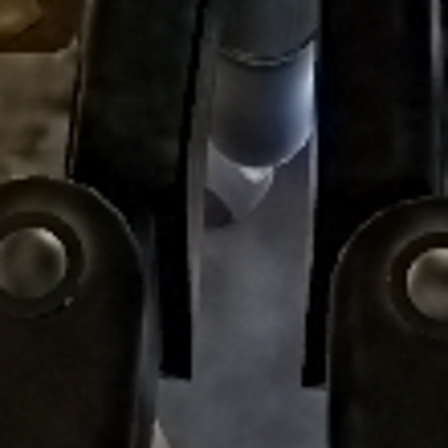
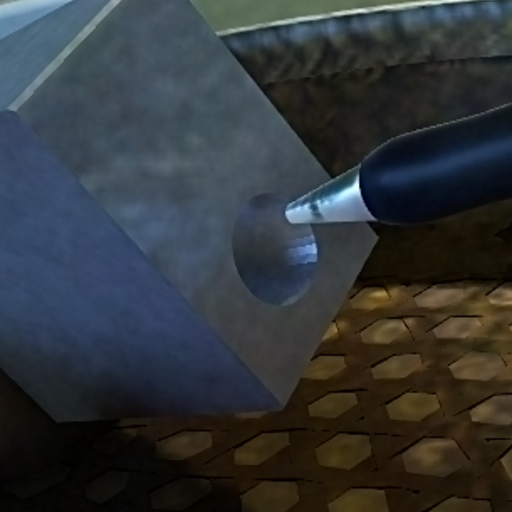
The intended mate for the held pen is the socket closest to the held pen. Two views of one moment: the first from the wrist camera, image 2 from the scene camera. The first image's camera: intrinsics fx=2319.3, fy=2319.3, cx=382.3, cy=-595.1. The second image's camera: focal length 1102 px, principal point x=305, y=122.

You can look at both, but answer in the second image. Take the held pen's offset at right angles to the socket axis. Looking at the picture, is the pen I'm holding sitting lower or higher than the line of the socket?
higher
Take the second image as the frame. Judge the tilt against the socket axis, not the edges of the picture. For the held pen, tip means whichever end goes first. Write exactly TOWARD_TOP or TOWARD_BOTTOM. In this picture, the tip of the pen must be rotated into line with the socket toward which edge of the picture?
TOWARD_TOP
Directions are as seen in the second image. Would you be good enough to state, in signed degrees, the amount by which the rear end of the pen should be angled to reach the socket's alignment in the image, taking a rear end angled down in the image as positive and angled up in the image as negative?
+2°
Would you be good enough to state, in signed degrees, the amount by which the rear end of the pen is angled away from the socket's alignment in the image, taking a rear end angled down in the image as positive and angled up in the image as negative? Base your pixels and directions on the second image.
-2°
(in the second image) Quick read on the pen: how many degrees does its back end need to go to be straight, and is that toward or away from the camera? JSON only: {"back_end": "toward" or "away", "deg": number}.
{"back_end": "toward", "deg": 6}
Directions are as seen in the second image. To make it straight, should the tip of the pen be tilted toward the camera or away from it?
The tip should be tilted 6° away from the camera.
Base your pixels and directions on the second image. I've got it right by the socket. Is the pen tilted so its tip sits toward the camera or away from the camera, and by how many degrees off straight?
Tip toward the camera, 6°
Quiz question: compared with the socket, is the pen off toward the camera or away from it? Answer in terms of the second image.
Toward it
